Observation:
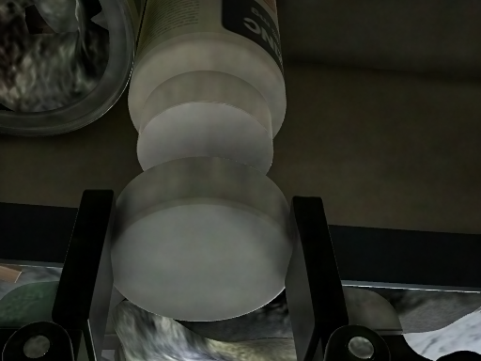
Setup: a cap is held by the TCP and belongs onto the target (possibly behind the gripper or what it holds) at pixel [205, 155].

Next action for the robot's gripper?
Swing the cap's tail end 5° farther from the camera, pivoting on its leading end. Then slide it straight on.
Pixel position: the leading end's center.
(202, 223)
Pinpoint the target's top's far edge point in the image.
(203, 200)
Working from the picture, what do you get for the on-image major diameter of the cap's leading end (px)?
176 px
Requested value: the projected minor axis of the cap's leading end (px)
122 px
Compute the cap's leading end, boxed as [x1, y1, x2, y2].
[113, 155, 289, 278]
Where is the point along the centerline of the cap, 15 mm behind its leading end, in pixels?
(201, 267)
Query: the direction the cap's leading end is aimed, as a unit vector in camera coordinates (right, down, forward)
[-0.04, -0.67, 0.74]
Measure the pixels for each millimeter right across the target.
3.3
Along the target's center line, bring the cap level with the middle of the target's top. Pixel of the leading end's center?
(205, 155)
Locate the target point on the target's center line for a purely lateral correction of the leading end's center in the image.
(202, 222)
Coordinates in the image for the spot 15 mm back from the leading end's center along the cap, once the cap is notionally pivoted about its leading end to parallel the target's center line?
(200, 270)
